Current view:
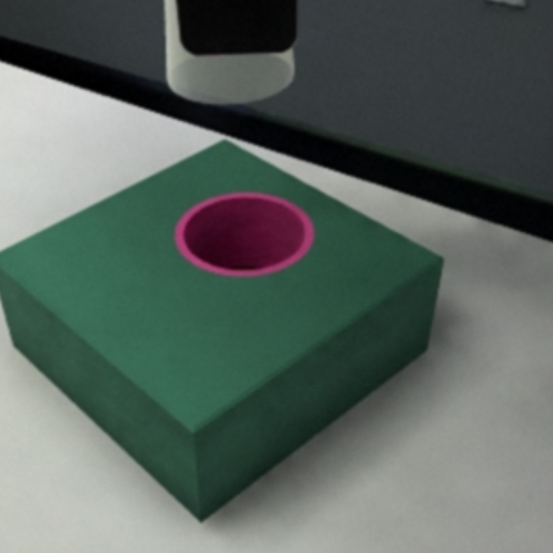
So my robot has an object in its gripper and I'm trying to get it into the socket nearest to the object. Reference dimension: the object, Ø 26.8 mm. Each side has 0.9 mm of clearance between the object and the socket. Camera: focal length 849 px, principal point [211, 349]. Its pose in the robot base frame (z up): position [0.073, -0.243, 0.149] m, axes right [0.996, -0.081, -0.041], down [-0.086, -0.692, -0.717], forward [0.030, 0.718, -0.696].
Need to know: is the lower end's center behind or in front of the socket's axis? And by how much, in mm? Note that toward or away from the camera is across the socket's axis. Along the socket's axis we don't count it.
behind, 6.4 mm
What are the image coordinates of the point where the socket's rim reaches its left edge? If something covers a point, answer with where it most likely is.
[183, 233]
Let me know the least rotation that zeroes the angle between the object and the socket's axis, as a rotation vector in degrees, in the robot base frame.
[2, 1, 0]
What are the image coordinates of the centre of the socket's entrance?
[244, 232]
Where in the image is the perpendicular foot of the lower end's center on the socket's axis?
[241, 89]
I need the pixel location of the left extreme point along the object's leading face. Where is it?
[167, 79]
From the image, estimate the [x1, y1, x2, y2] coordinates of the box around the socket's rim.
[183, 197, 305, 270]
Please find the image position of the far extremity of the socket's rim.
[243, 197]
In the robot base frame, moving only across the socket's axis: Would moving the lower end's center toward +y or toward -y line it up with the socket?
-y
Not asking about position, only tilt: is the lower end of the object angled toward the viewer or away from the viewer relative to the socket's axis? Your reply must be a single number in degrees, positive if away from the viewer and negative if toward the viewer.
-2.1
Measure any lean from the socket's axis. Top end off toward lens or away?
away
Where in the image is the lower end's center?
[230, 75]
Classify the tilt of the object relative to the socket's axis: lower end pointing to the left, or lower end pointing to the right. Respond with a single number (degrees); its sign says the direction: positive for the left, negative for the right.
-1.5
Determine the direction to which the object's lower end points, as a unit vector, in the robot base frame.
[0.02, -0.04, -1.00]
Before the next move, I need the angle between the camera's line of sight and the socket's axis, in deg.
53.7°
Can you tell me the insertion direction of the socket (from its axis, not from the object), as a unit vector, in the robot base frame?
[0.00, 0.00, -1.00]
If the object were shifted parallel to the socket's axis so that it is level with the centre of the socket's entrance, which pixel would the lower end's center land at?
[234, 216]
